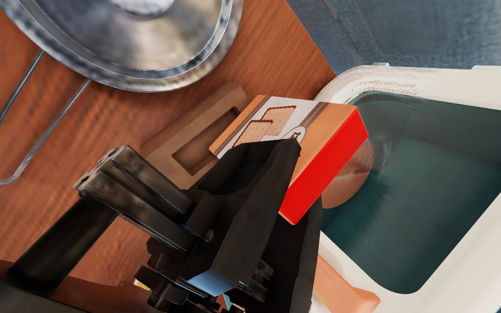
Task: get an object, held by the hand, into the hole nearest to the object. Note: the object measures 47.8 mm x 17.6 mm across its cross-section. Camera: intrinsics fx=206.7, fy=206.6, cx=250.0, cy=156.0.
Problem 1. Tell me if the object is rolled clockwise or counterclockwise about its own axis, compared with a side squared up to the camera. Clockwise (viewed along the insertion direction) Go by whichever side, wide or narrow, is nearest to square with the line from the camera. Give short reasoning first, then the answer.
Across its leading end, its midline runs from (216, 156) to (264, 103)
Square to the camera, that would run from (226, 162) to (256, 95)
So it's rolled about 21° clockwise
So: clockwise

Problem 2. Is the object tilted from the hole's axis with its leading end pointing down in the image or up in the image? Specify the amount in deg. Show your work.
Leading end at (241, 129)
50 mm back along its center line: (287, 150)
If it were straight, that would be at (282, 161)
The difference has a component of 9.4 px up in the image
At about 1.94 px/mm, that's 9.4 / 1.94 = 4.8 mm
Its back end leans asin(4.8 / 50) = 6° that way, so its leading end points down in the image
So: down, 6°

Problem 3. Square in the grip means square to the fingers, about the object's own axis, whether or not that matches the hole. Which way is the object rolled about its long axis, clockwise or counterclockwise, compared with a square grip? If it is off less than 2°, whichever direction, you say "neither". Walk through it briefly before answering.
Across its leading end, its midline runs from (216, 156) to (264, 103)
Square in the fingers, that would run from (214, 153) to (266, 106)
So it's rolled about 6° counterclockwise
So: counterclockwise

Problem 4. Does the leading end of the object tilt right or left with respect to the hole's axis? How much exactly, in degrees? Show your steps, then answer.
Leading end at (241, 129)
50 mm back along its center line: (287, 150)
If it were straight, that would be at (282, 161)
The difference has a component of 4.4 px right
At about 1.86 px/mm, that's 4.4 / 1.86 = 2.4 mm
Its back end leans asin(2.4 / 50) = 3° that way, so its leading end points left
So: left, 3°

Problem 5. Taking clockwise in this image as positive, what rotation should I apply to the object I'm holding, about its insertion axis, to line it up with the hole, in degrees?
+7°

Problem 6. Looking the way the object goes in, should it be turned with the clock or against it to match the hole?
With it

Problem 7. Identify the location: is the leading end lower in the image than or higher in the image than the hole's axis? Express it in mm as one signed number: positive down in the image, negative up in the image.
-7.1

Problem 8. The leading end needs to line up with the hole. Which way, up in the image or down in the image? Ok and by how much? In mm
down, 7.1 mm

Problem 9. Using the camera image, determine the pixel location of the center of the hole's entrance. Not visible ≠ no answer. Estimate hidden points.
(213, 141)

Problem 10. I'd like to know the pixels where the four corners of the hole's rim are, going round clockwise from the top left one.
(170, 155), (235, 105), (250, 129), (192, 176)

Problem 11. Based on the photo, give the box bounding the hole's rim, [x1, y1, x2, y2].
[170, 105, 250, 176]

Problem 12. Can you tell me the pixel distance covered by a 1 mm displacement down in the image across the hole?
1.4

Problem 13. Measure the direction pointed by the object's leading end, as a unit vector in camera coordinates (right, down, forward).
[-0.46, -0.30, 0.83]

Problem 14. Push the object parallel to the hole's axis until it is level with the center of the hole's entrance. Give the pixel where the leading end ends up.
(238, 127)
